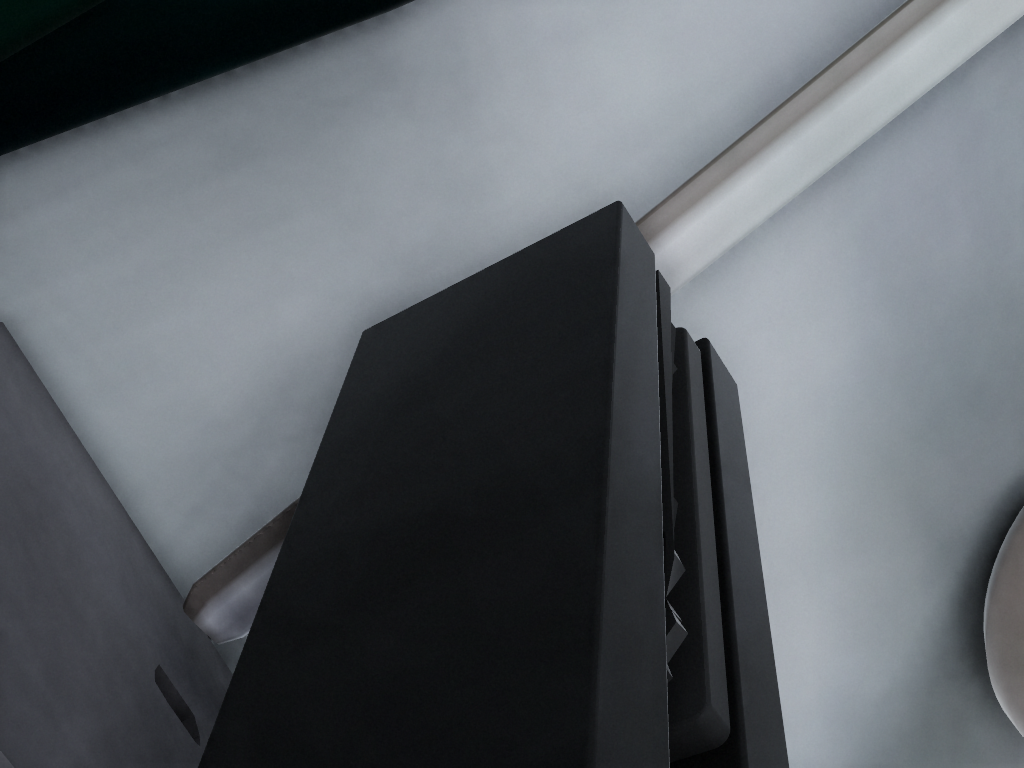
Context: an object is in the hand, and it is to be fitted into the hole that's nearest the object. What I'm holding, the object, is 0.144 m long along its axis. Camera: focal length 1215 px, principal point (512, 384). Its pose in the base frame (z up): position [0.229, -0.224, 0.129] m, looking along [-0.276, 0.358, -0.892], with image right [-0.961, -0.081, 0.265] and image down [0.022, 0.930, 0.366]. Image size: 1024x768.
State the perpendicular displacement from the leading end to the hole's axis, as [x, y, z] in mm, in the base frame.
[-3.3, 6.6, -0.3]

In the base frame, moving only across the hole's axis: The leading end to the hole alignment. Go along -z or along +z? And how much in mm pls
-z, 0.3 mm

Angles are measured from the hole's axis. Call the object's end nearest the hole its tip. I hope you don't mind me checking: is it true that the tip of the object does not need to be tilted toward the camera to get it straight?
No

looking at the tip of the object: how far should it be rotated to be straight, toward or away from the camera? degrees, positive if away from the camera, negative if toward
-2°

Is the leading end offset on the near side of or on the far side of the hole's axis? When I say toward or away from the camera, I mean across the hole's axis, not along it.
near side

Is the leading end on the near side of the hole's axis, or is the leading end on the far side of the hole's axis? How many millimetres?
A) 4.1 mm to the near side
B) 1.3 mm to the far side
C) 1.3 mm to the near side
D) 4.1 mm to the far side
A

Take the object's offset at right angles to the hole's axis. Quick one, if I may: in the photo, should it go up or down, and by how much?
Down, 6.2 mm

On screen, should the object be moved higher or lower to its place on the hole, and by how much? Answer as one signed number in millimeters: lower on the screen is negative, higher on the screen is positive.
-6.2 mm

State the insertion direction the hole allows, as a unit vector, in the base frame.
[0.89, 0.45, 0.00]

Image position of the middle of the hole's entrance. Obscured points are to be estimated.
(177, 703)

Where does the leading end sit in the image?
(199, 621)

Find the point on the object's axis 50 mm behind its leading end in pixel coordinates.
(599, 299)

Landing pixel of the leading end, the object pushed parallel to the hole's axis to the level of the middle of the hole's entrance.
(140, 651)

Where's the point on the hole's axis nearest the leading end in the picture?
(234, 674)
